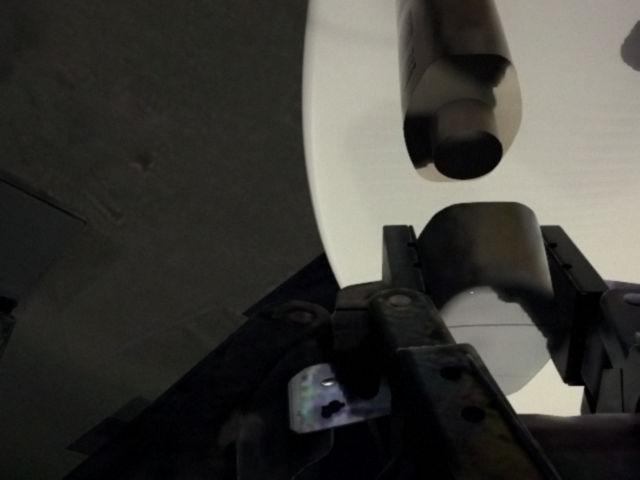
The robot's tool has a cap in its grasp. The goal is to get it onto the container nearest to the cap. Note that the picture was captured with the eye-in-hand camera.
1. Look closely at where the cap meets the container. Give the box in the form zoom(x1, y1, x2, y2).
zoom(270, 30, 640, 400)
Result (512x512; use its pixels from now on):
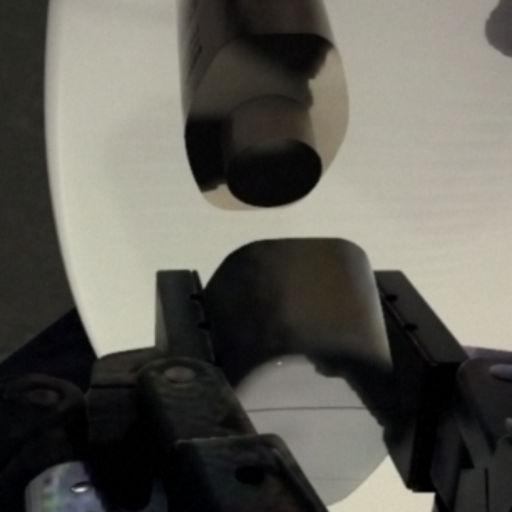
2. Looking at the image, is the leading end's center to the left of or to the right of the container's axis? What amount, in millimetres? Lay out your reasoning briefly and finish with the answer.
Leading end at (281, 328), container at (274, 174)
Gap along the axis ≈ 33.2 mm
Pushed straight on, it lands at (259, 192)
Its miss has a component of 17.7 px to the left
Scale that way ≈ 5.34 px/mm
Offset = 17.7 / 5.34 = 3.3 mm
=> left, 3.3 mm
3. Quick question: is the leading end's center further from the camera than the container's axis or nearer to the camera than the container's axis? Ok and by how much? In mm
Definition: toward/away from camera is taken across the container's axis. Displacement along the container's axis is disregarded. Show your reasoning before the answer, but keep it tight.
Leading end at (281, 328), container at (274, 174)
Gap along the axis ≈ 33.2 mm
Pushed straight on, it lands at (259, 192)
Its miss has a component of 15.1 px further from the camera
Scale that way ≈ 3.7 px/mm
Offset = 15.1 / 3.7 = 4.1 mm
=> further, 4.1 mm
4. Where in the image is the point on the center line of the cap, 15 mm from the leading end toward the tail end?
(294, 402)
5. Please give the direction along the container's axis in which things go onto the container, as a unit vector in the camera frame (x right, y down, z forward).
[0.02, -0.77, 0.64]
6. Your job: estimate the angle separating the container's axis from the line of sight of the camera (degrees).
44°
